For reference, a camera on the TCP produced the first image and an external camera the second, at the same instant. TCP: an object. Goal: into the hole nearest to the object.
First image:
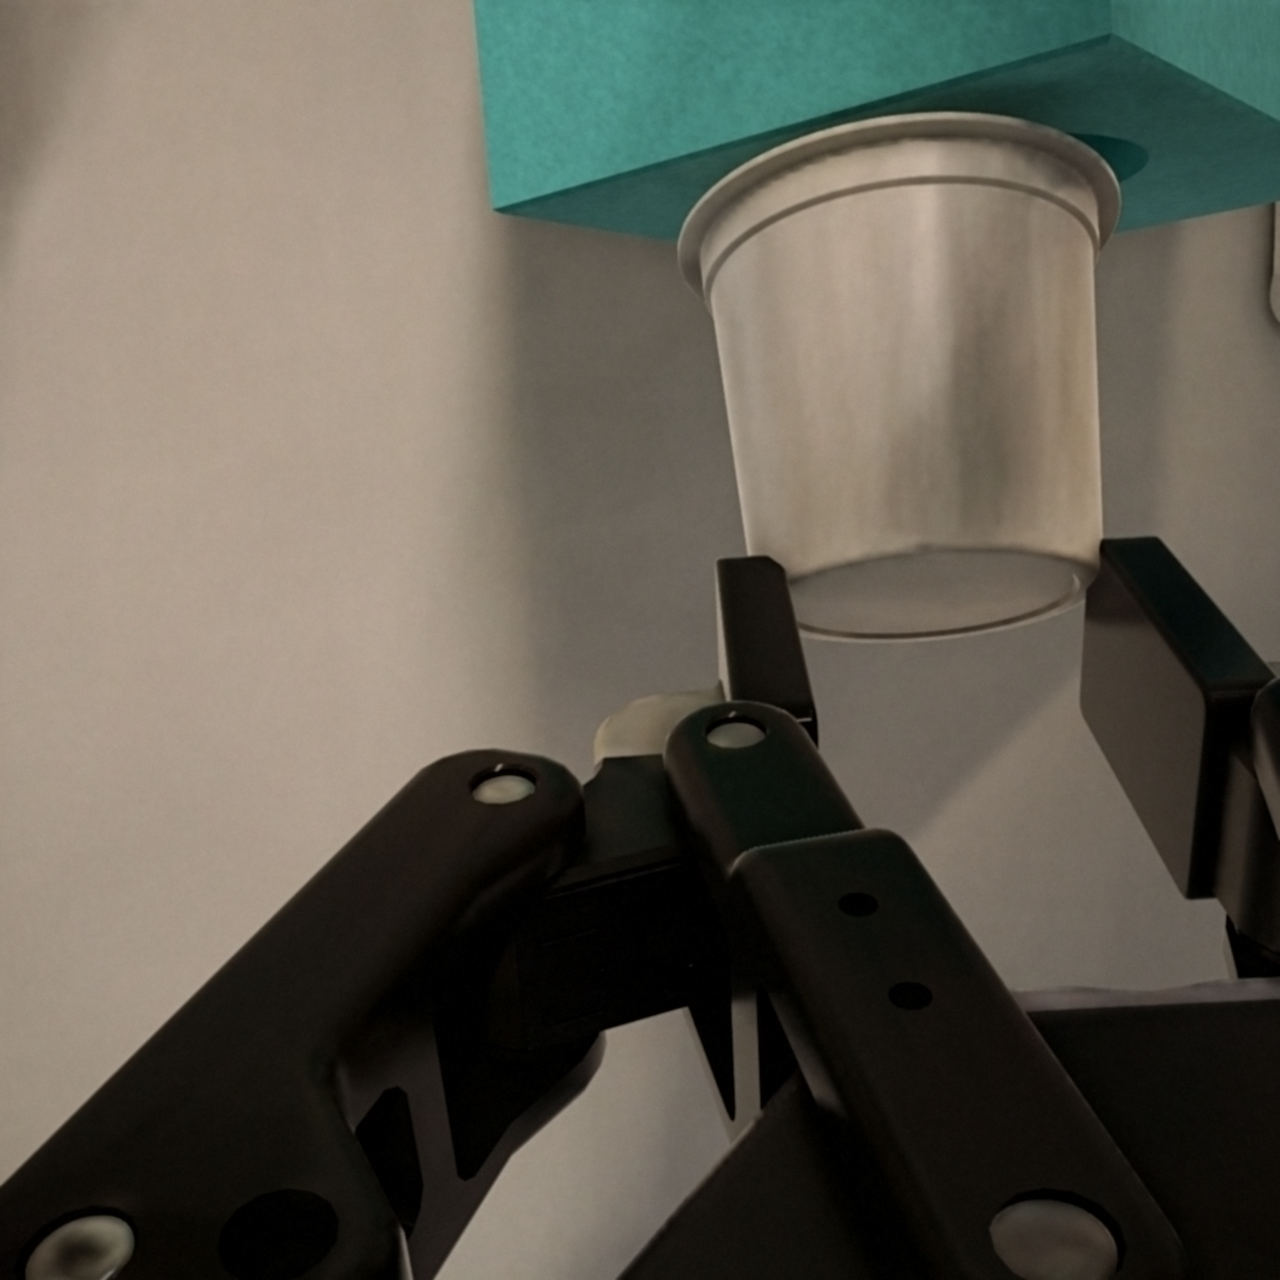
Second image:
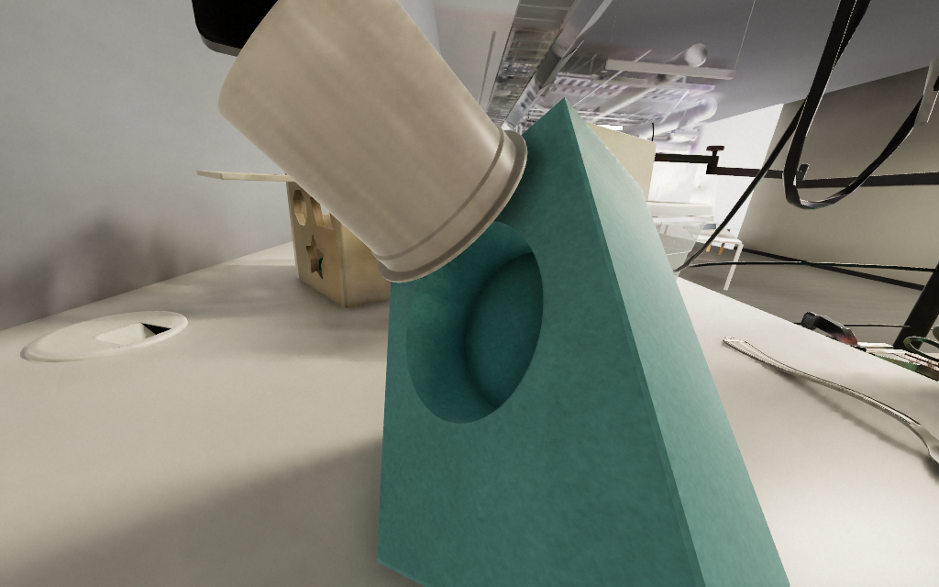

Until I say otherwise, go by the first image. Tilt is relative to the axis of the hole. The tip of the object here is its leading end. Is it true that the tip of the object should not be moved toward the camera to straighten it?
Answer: No

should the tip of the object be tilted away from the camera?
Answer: no

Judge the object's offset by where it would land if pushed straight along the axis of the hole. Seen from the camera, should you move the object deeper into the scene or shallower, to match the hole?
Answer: Deeper

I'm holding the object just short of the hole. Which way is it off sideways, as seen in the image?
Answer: Left.

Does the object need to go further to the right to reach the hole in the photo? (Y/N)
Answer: Y

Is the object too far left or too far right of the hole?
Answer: left
